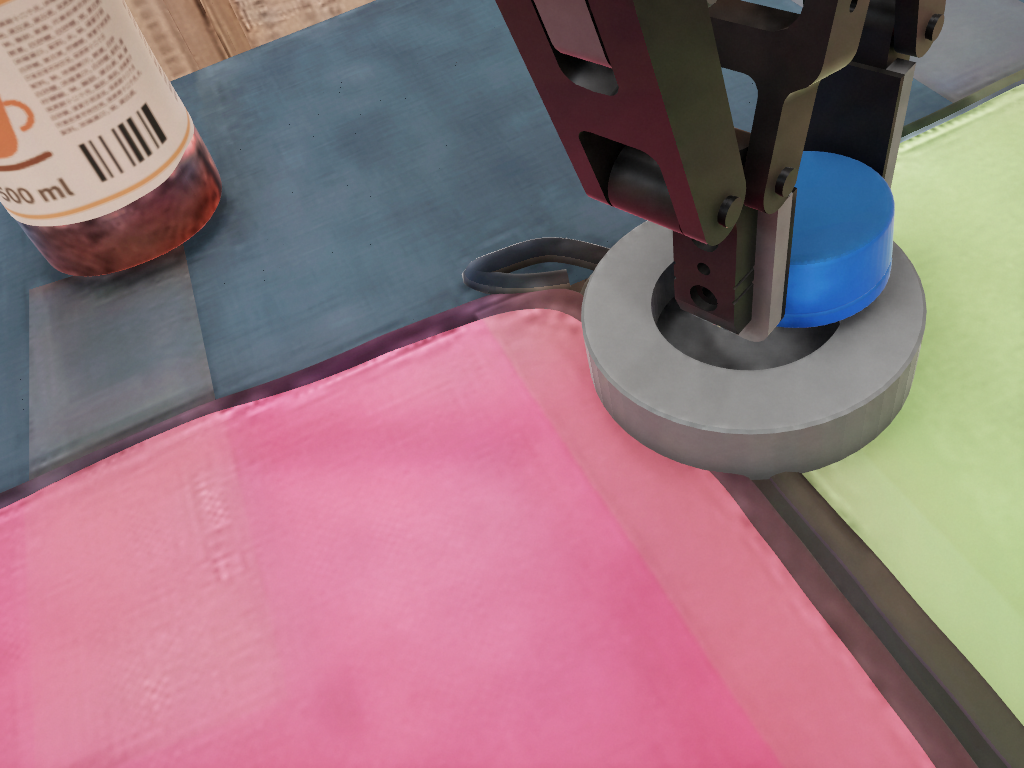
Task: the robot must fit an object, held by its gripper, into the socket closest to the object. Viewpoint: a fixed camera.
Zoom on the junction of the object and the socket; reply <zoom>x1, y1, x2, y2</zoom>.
<zoom>540, 60, 1020, 540</zoom>
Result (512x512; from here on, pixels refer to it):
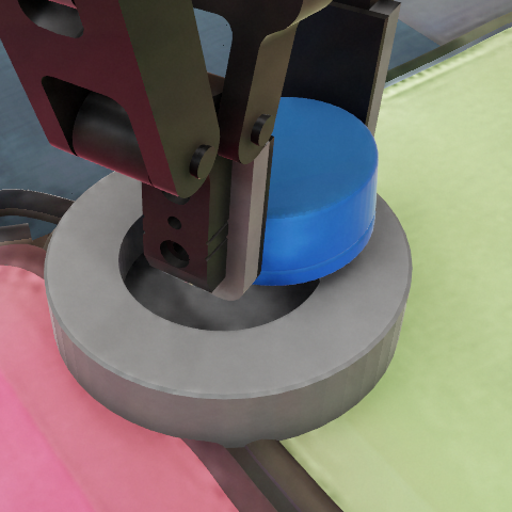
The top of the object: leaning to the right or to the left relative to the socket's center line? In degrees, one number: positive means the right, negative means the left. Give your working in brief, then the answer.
Bottom at (272, 222)
10 mm back along its center line: (272, 186)
If it were straight, that would be at (274, 187)
The difference has a component of 2.0 px to the left
At about 5.05 px/mm, that's 2.0 / 5.05 = 0.4 mm
Its top leans asin(0.4 / 10) = 2° that way, so its bottom points to the right
=> -2
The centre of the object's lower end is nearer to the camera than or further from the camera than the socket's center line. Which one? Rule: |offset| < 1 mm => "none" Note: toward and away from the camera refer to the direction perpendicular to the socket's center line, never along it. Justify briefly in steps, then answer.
Bottom at (272, 222), socket at (219, 254)
Gap along the axis ≈ 2.8 mm
Pushed straight in, it lands at (271, 232)
Its miss has a component of 22.5 px further from the camera
Scale that way ≈ 3.28 px/mm
Offset = 22.5 / 3.28 = 6.9 mm
=> Further
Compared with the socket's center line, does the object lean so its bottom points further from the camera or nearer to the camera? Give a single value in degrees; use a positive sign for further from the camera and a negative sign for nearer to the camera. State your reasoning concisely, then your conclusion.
Bottom at (272, 222)
10 mm back along its center line: (272, 186)
If it were straight, that would be at (274, 187)
The difference has a component of 1.3 px further from the camera
At about 3.25 px/mm, that's 1.3 / 3.25 = 0.4 mm
Its top leans asin(0.4 / 10) = 2° that way, so its bottom points nearer to the camera
=> -2
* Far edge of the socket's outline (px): (223, 186)
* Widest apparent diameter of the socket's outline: 207 px
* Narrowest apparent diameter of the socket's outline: 144 px
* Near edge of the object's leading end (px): (271, 290)
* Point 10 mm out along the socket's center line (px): (220, 220)
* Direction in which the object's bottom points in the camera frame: [0.22, 0.67, 0.71]
